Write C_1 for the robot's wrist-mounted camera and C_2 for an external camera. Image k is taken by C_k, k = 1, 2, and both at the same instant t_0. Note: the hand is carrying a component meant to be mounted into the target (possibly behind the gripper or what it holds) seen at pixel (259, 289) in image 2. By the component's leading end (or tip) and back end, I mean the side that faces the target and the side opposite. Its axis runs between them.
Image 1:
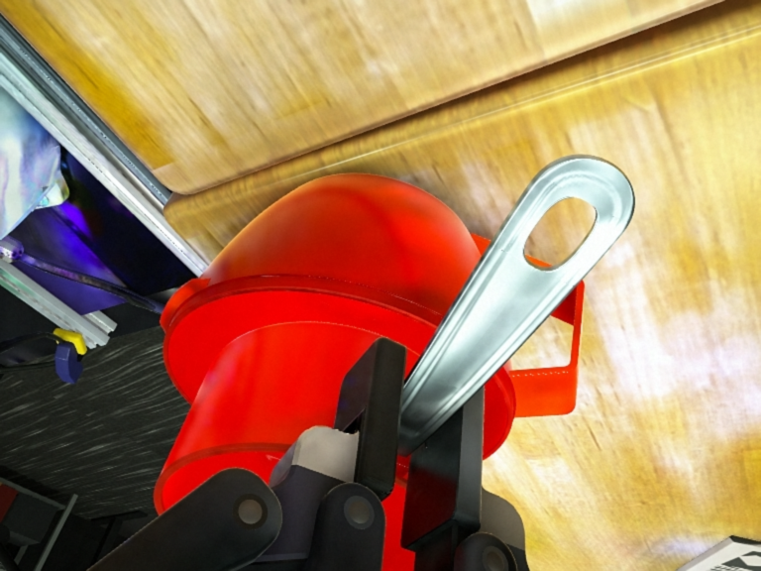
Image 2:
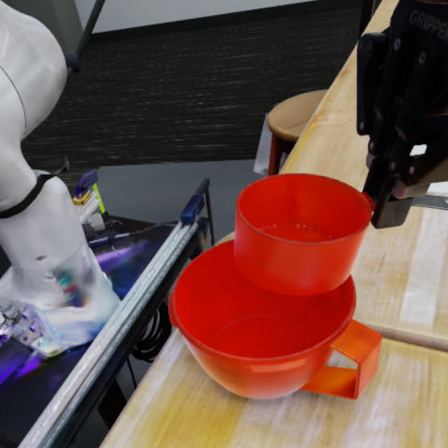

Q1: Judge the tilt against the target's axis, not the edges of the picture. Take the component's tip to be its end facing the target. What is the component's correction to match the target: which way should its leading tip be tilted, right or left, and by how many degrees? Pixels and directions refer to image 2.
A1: Right, 7 degrees
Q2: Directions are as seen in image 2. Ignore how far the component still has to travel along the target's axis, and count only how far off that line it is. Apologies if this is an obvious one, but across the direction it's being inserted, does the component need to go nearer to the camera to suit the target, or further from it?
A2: nearer
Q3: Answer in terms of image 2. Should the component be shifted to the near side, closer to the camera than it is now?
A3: Yes
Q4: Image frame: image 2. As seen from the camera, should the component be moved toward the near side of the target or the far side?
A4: near
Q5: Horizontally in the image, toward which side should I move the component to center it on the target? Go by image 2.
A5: The left.
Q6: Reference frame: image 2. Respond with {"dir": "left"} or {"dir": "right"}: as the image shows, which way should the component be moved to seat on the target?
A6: {"dir": "left"}
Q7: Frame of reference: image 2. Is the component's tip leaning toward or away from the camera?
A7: It's leaning toward the camera.
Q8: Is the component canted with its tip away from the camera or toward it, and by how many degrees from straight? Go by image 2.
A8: Tip toward the camera, 3°
